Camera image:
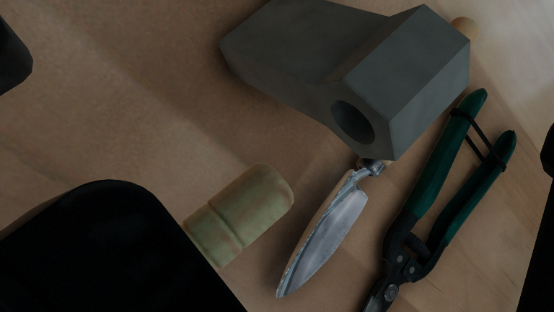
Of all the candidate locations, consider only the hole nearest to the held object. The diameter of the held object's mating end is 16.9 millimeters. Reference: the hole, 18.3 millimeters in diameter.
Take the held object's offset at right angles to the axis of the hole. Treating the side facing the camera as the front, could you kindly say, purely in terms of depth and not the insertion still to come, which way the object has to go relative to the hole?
Toward the back

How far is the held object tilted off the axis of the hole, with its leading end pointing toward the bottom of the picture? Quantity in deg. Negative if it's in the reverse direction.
4

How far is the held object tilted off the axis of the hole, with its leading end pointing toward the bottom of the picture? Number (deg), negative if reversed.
4

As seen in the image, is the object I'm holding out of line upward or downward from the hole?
upward

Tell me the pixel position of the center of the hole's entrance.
(352,122)

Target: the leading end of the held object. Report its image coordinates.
(280,179)

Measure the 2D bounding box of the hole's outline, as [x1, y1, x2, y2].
[330, 100, 375, 144]

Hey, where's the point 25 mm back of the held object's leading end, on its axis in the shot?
(212,235)

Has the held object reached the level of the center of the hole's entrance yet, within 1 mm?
No

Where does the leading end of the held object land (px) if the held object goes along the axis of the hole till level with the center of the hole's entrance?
(349,113)

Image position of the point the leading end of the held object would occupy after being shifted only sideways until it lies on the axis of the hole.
(284,188)

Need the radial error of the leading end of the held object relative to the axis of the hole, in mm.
4 mm

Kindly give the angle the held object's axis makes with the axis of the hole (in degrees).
4°
